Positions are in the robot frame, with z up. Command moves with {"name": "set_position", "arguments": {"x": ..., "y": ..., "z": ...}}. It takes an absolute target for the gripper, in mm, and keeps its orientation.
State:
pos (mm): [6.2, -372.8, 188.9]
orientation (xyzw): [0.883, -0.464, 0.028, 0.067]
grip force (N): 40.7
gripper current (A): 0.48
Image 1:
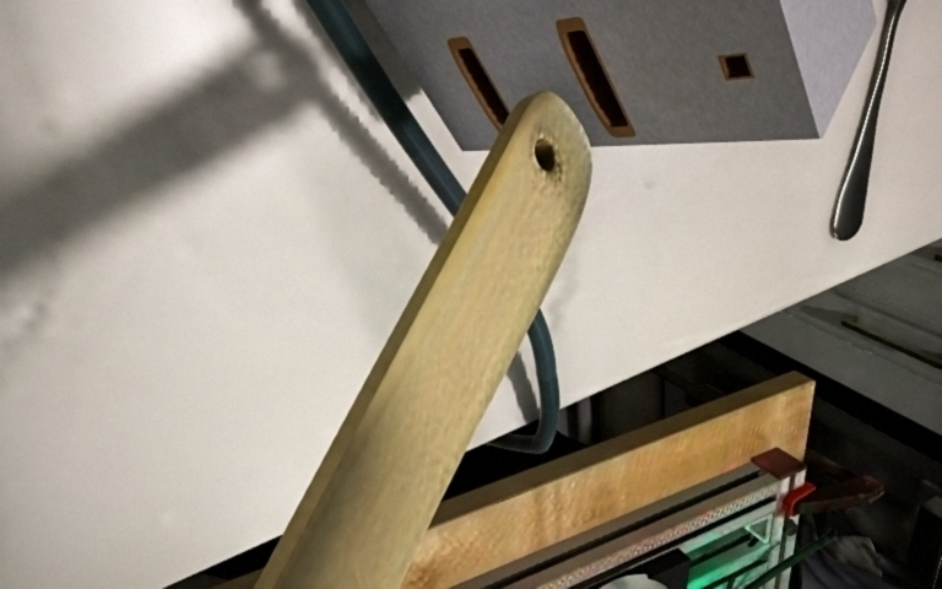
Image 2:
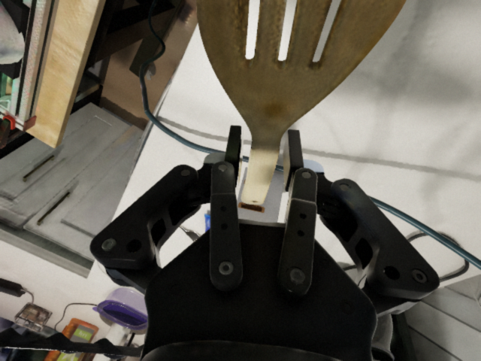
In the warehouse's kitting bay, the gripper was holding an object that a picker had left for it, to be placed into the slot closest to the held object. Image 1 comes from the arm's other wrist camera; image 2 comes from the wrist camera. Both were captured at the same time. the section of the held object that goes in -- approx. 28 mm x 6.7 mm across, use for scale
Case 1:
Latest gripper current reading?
0.48 A
